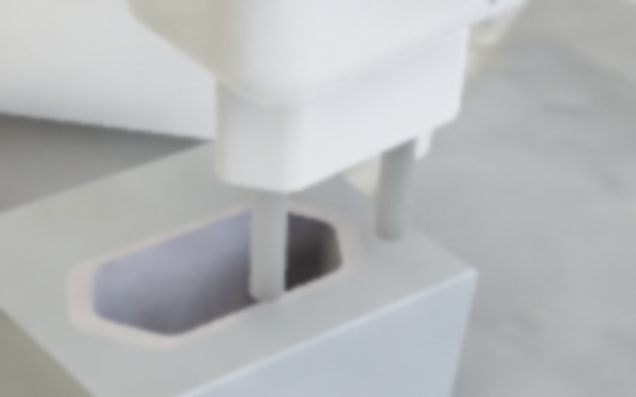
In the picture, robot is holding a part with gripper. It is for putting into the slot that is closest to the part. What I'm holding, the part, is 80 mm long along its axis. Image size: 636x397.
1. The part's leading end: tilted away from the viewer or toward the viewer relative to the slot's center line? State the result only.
away
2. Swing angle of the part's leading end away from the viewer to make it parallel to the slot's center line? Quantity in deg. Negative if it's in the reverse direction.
-3.6
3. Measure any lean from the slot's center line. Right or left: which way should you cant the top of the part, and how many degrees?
Right, 4.2 degrees
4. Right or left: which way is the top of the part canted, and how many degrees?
Left, 4.2 degrees
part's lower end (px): [330, 261]
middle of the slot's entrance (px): [218, 268]
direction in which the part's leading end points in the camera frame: [0.03, 0.70, 0.71]
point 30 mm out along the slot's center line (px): [241, 24]
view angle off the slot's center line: 55.5 degrees
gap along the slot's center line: 1.8 mm
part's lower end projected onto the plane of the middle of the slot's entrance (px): [328, 274]
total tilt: 5.5 degrees
